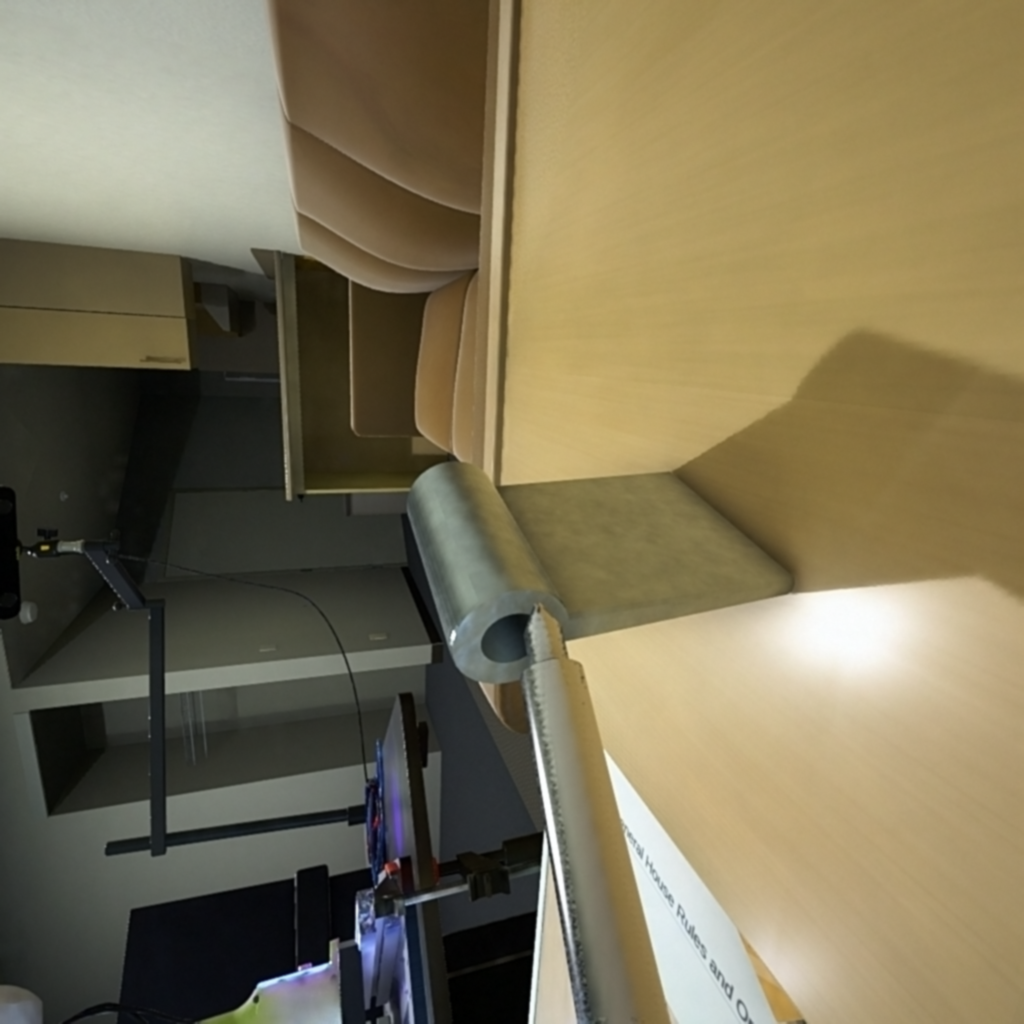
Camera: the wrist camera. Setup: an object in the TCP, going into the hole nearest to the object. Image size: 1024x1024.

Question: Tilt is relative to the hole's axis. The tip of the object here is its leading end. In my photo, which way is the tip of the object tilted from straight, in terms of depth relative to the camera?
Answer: Toward the camera
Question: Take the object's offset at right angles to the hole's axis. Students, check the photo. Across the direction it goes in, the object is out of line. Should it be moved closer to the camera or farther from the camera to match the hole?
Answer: Farther
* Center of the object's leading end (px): (537, 604)
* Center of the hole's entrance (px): (512, 638)
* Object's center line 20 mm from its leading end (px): (562, 728)
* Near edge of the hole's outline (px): (501, 617)
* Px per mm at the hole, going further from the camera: 4.2
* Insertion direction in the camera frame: [-0.30, -0.50, 0.81]
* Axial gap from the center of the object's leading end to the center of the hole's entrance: 2.9 mm
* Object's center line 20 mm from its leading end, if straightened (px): (588, 700)
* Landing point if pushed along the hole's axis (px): (531, 593)
